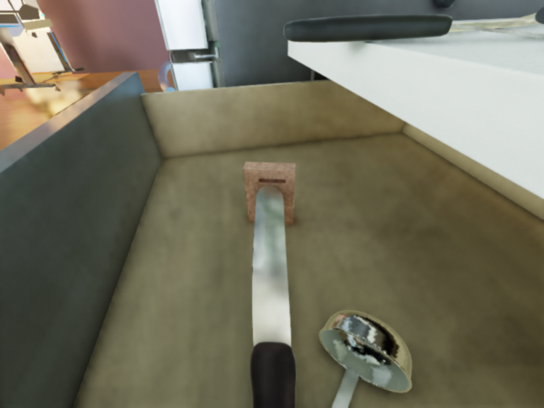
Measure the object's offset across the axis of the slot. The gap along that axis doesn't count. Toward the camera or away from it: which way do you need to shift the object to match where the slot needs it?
Toward
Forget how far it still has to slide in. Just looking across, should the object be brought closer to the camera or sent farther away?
closer
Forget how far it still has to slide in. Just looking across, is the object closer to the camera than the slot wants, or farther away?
farther away
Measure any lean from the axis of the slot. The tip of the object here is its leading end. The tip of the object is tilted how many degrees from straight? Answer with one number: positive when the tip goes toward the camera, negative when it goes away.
+6°
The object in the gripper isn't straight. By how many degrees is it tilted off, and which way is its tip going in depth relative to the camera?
6°, tip toward the camera
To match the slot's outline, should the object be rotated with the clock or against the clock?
against
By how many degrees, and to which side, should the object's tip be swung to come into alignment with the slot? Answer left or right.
7 degrees, right
